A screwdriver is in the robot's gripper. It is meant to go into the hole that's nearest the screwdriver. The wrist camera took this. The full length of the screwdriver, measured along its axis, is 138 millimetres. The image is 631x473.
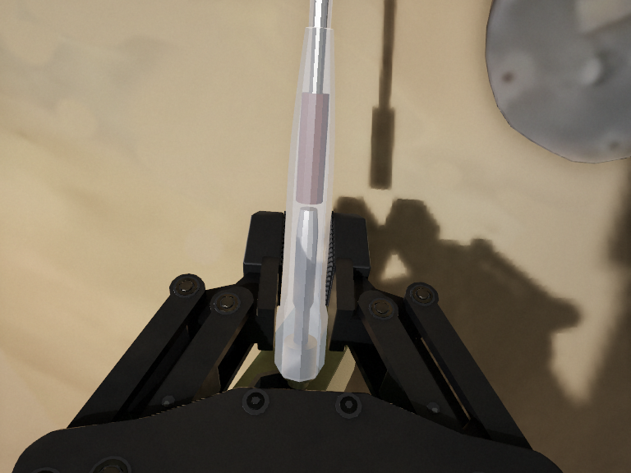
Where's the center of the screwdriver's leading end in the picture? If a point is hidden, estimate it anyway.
[298, 384]

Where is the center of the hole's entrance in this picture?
[277, 390]

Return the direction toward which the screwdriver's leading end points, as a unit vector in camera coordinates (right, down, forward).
[-0.06, 0.94, 0.32]

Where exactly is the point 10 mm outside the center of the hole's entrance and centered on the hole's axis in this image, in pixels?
[280, 364]

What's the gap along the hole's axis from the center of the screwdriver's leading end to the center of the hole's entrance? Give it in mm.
5.5 mm

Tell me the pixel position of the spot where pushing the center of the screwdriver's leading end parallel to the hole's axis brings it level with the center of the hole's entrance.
[296, 398]

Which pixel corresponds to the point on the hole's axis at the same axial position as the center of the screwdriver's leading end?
[279, 376]

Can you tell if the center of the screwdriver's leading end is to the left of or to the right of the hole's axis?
right

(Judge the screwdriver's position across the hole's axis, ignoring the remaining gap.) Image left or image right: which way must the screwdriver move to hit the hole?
Image left

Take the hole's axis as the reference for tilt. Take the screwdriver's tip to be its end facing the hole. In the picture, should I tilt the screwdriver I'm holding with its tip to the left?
Yes

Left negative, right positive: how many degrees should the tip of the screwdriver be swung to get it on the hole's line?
-3°

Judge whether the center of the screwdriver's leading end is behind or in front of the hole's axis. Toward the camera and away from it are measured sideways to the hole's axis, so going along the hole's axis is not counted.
in front

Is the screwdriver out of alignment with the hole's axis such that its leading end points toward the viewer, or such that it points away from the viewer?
toward

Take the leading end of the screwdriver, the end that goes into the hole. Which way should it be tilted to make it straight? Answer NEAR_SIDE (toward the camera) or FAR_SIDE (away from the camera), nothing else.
FAR_SIDE

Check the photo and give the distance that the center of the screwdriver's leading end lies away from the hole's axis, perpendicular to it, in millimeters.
6.1 mm
